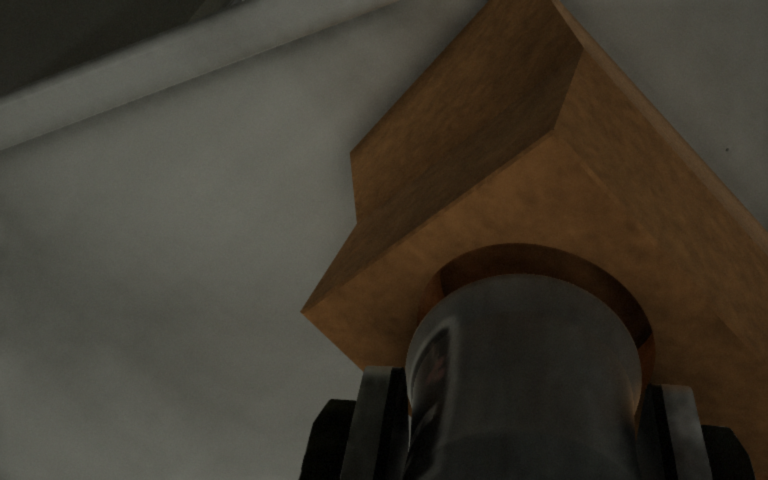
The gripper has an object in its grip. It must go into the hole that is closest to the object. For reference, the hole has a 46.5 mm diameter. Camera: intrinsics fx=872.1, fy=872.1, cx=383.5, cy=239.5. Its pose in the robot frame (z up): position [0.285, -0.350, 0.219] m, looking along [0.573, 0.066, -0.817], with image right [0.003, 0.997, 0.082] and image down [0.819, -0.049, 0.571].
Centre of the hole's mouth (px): [531, 342]
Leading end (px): [520, 374]
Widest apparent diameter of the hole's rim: 243 px
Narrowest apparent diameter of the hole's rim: 179 px
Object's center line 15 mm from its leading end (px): [520, 422]
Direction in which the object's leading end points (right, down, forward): [0.14, -0.41, 0.90]
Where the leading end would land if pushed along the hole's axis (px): [528, 351]
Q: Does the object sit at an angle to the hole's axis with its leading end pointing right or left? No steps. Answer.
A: Left
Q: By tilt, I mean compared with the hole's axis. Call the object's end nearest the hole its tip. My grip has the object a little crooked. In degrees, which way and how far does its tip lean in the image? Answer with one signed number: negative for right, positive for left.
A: 9°
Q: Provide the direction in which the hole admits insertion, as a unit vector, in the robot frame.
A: [0.00, 0.39, -0.92]
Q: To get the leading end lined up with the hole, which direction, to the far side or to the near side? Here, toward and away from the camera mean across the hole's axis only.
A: Near side
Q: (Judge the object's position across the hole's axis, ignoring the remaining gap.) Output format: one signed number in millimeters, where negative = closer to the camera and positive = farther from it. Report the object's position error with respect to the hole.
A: 2.3
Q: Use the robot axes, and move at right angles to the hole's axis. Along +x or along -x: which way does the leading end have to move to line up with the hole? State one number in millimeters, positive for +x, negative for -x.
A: -2.3
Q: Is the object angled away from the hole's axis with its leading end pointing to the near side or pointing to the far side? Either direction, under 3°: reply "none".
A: Far side
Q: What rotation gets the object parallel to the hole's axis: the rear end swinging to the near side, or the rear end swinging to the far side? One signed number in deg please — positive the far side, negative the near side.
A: 12
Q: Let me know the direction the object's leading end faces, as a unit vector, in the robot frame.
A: [0.18, 0.22, -0.96]
